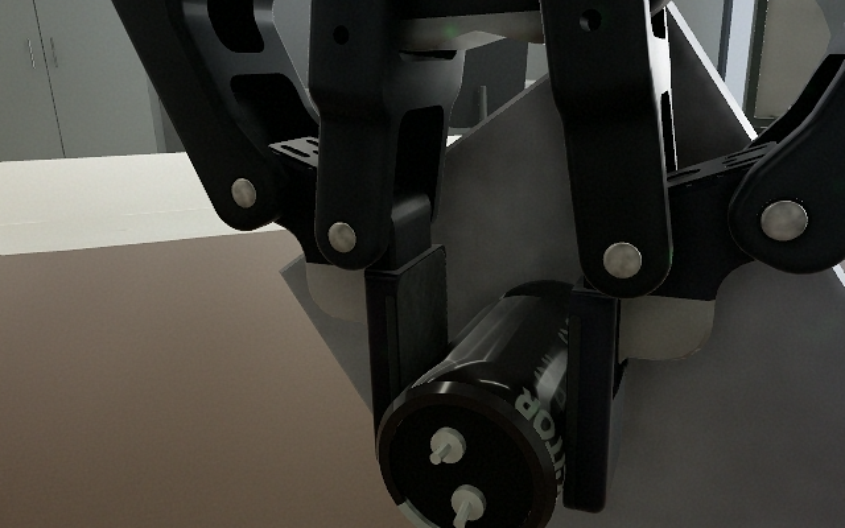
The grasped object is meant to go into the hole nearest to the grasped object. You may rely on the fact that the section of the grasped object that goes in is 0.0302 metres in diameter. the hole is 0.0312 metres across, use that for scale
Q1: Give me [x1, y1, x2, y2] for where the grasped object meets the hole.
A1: [370, 160, 710, 500]
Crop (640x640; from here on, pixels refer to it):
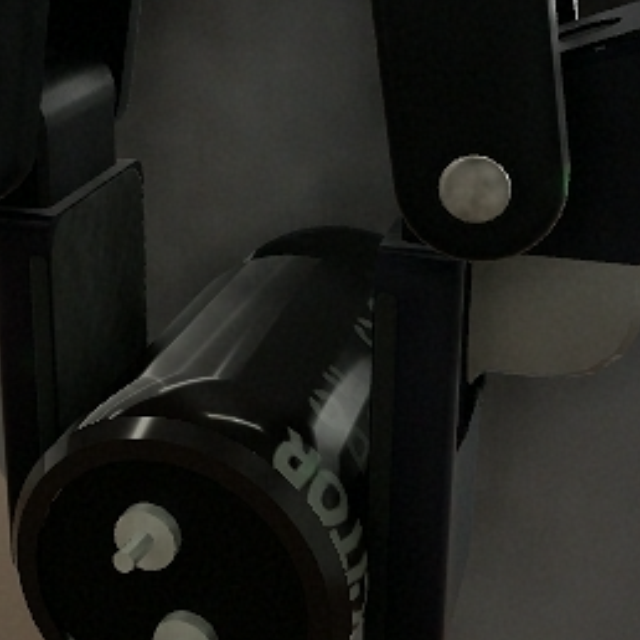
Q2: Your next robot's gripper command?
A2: Move the grasped object 3.8 mm right and 2.4 mm up in the image. Then guide it straight in.
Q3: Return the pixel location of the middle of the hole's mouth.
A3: (343,356)
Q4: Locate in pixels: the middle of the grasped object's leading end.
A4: (303,378)
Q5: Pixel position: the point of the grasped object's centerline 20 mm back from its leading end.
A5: (251,458)
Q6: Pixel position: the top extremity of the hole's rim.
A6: (352,227)
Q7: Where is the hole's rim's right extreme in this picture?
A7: (485,382)
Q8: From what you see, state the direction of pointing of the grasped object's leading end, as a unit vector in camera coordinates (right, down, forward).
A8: [0.41, -0.27, 0.87]
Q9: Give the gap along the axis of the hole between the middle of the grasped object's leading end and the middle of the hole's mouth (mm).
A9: 2.6
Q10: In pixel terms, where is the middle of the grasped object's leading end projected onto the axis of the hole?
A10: (337,365)
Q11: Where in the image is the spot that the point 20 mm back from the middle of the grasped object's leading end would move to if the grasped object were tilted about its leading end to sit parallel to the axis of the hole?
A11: (249,462)
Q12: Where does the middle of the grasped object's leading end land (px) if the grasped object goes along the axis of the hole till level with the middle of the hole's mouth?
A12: (309,369)
